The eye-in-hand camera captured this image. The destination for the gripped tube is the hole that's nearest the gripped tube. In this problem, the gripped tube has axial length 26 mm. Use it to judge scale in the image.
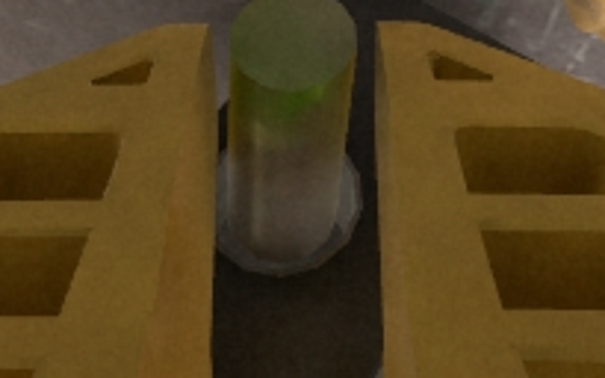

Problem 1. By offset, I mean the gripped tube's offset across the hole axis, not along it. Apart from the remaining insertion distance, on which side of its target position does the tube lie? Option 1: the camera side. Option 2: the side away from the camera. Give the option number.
1
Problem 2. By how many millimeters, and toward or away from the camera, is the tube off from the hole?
3.3 mm toward the camera.
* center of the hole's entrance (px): (281, 195)
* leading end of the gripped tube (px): (282, 209)
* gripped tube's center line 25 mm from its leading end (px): (290, 48)
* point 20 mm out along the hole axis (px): (286, 74)
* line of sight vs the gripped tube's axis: 32.1°
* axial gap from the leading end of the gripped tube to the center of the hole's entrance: 2.8 mm
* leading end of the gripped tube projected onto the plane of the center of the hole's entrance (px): (281, 224)
